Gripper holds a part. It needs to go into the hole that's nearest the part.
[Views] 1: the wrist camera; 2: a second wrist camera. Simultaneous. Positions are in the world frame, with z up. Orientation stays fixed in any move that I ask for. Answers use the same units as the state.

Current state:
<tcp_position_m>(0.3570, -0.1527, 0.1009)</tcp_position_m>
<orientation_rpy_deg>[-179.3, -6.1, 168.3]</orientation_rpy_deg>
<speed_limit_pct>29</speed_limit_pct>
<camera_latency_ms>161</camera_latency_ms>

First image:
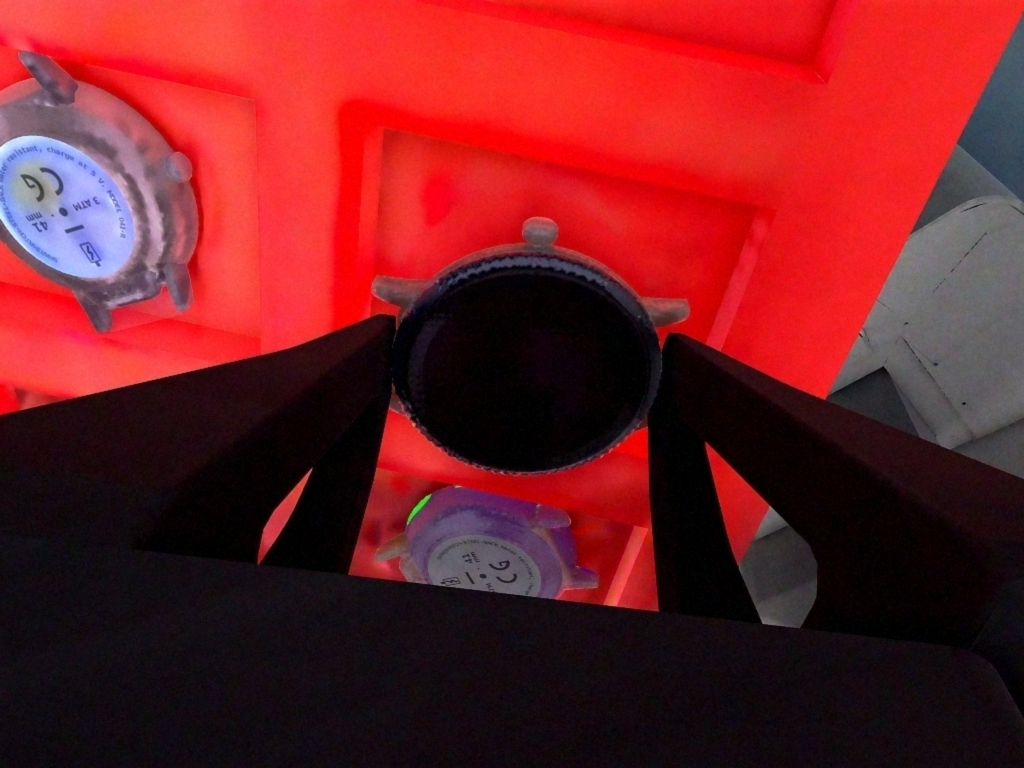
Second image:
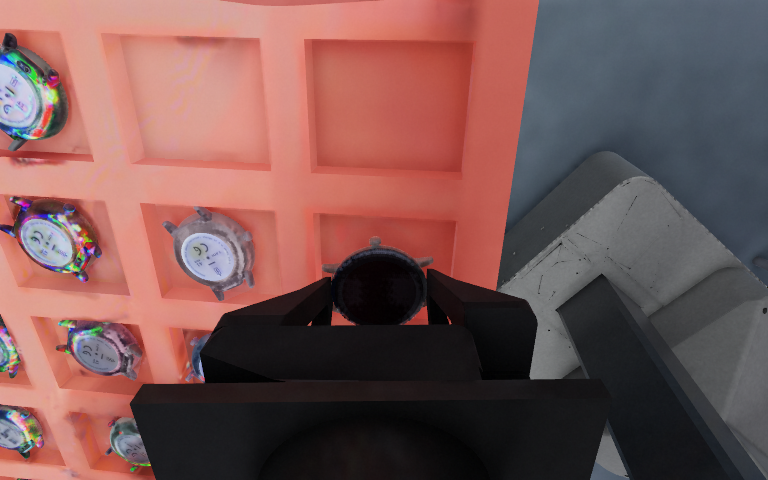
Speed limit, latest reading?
29%
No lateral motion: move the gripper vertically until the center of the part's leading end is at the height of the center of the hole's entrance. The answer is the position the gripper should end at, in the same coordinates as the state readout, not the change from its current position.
(0.3570, -0.1527, 0.0890)
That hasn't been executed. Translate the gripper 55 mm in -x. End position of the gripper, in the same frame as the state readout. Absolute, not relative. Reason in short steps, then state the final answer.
Now at (0.3570, -0.1527, 0.1009)
Move by (-0.0550, 0.0000, 0.0000)
x: 0.3570 - 0.0550 = 0.3020
y: -0.1527 + 0.0000 = -0.1527
z: 0.1009 + 0.0000 = 0.1009
Final answer: (0.3020, -0.1527, 0.1009)
